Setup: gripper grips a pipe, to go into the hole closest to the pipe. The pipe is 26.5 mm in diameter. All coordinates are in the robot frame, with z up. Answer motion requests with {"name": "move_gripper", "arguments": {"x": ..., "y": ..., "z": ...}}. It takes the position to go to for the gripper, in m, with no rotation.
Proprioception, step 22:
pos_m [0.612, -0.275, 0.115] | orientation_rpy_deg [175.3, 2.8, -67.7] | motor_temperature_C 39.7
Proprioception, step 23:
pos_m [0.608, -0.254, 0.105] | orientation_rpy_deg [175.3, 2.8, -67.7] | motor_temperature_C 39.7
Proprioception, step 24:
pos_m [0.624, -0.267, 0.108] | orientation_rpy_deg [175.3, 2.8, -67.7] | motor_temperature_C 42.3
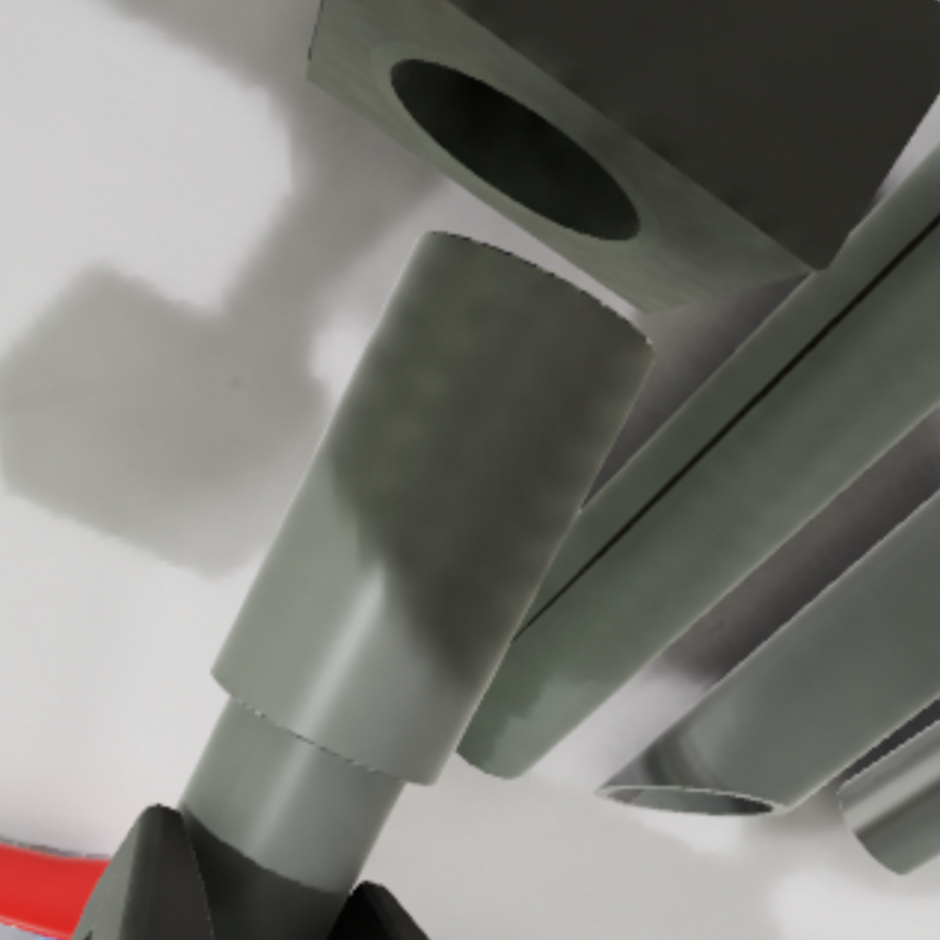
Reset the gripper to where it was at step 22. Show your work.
Now at [0.624, -0.267, 0.108]
Move by [-0.012, -0.008, 0.007]
x: 0.624 - 0.012 = 0.612
y: -0.267 - 0.008 = -0.275
z: 0.108 + 0.007 = 0.115
So: {"name": "move_gripper", "arguments": {"x": 0.612, "y": -0.275, "z": 0.115}}
